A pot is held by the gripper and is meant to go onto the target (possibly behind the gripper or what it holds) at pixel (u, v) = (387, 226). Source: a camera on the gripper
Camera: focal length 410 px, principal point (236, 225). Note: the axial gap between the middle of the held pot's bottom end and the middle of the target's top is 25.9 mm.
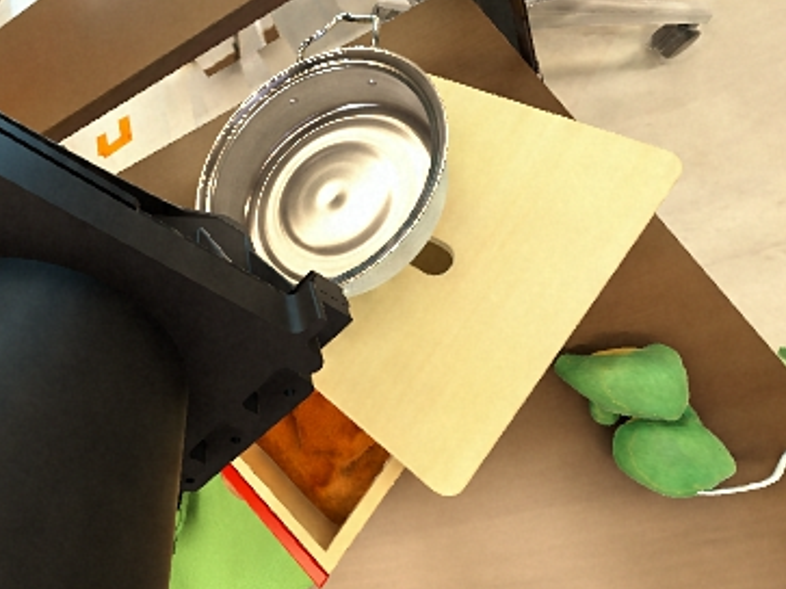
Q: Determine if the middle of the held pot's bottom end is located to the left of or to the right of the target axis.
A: left
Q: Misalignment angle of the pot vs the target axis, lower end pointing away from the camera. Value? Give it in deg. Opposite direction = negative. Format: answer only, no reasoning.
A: -9.3
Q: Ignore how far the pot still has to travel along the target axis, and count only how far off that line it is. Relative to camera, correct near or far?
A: Near
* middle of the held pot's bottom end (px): (333, 198)
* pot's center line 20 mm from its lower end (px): (310, 176)
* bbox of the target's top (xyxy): [183, 46, 695, 507]
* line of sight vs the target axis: 18.7°
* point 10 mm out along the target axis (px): (385, 219)
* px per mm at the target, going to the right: 2.4
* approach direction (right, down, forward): [0.41, 0.31, 0.86]
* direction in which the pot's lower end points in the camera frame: [0.61, 0.37, 0.71]
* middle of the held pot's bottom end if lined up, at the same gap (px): (381, 206)
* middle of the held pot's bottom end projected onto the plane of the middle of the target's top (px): (345, 218)
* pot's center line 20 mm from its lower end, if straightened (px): (322, 178)
